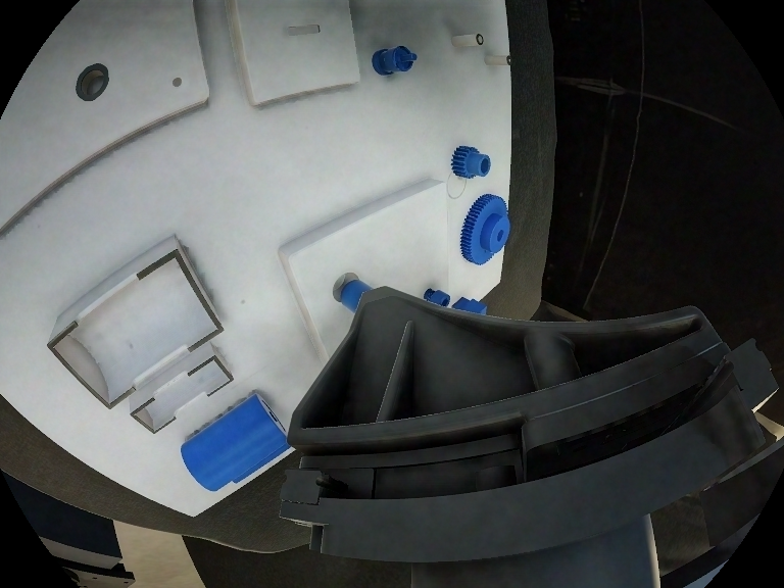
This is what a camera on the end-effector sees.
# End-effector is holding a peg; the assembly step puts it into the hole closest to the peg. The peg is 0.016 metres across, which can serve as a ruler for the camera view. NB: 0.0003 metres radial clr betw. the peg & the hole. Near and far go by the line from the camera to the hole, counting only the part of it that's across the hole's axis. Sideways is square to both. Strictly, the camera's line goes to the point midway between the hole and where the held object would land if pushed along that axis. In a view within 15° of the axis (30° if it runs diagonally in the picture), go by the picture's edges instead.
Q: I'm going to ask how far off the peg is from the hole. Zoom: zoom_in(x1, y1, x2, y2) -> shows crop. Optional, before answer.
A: zoom_in(300, 240, 410, 350)
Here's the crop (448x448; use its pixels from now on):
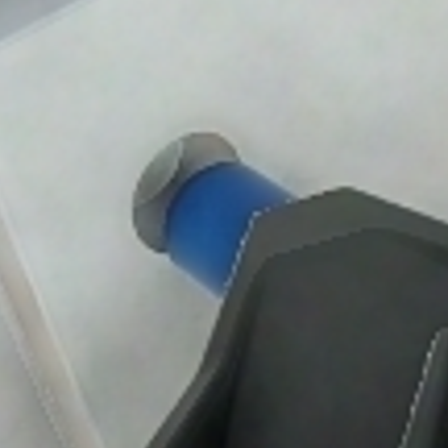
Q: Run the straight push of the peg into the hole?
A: Not yet. Tilt the peg's rear end 10.8° away from the camera, pivoting on its leading end. Shift the peg 1 mm up in the image and 3 mm toward the camera. Then slide it straight in.
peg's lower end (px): (218,220)
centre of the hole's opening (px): (189,194)
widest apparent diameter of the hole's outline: 132 px
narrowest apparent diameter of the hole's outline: 96 px
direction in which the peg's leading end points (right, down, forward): [-0.57, -0.33, 0.75]
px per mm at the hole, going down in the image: 7.9
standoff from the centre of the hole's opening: 4 mm
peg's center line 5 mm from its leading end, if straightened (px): (242,237)
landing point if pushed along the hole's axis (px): (201,208)
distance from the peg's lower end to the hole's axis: 3 mm
